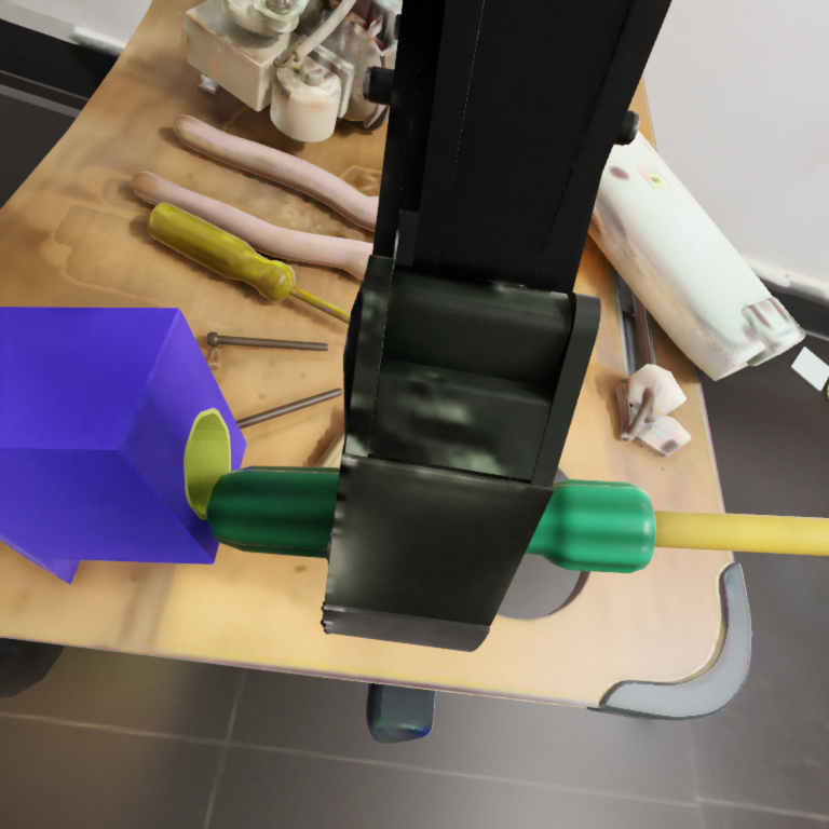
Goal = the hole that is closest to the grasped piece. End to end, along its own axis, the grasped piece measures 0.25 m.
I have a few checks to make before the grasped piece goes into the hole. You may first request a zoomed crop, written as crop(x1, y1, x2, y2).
crop(120, 390, 400, 670)
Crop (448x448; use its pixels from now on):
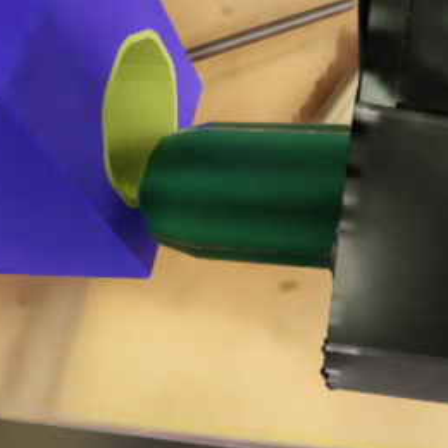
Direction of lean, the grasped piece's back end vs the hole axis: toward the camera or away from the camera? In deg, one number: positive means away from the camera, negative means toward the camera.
0
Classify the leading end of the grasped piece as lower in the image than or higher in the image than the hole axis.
lower
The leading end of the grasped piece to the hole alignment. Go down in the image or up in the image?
up
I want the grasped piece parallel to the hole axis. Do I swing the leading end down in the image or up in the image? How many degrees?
down, 1°
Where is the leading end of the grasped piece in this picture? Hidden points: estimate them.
(150, 186)
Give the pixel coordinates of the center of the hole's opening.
(143, 117)
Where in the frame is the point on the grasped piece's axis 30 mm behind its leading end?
(324, 195)
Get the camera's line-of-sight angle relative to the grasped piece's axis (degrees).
68°
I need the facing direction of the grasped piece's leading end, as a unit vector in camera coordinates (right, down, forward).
[-1.00, -0.04, 0.06]
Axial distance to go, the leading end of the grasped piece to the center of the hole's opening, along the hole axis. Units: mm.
1.6 mm
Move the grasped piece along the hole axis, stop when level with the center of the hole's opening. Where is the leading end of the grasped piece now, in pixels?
(141, 186)
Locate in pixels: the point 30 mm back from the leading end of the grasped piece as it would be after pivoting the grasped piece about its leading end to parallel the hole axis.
(324, 191)
